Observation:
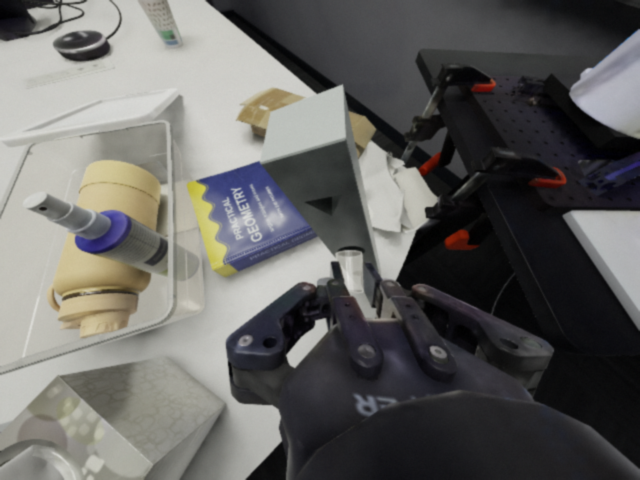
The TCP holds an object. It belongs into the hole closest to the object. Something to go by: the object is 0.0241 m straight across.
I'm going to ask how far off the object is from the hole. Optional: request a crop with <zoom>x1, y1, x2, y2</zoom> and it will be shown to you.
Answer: <zoom>310, 210, 410, 310</zoom>
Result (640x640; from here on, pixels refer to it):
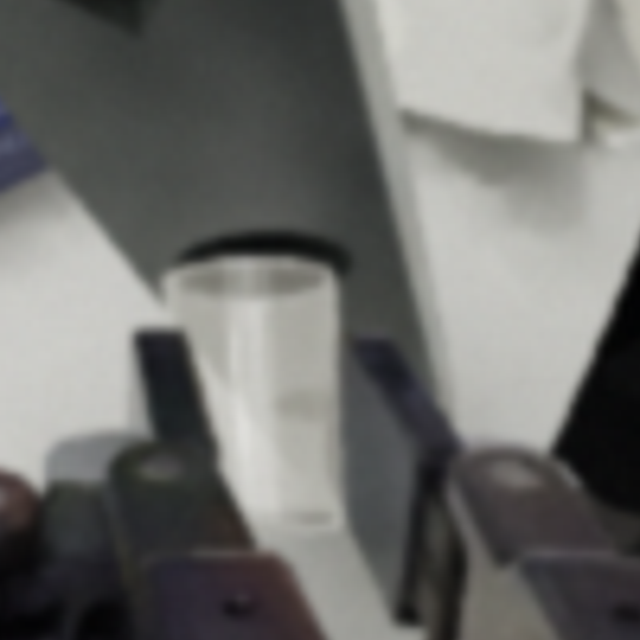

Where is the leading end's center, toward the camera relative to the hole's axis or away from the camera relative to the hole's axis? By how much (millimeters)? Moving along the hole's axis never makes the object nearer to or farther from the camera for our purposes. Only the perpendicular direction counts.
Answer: Can't tell exactly from this view: probably between 2.0 mm toward and 9.0 mm away. A closer look or another angle would help.

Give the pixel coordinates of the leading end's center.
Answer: [248, 279]

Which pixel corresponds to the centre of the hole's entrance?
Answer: [262, 266]

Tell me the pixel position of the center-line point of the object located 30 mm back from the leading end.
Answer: [258, 495]

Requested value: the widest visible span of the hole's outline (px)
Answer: 179 px

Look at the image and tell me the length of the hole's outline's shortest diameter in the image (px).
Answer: 65 px

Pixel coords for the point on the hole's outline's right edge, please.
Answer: [353, 263]

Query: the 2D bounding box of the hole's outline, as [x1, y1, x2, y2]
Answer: [173, 231, 352, 297]

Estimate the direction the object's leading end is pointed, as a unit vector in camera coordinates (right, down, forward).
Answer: [0.01, -0.94, 0.33]

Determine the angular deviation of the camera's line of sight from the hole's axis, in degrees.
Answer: 68°

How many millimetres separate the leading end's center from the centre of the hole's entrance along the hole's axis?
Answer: 2.0 mm

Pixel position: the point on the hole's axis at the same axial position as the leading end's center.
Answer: [263, 279]
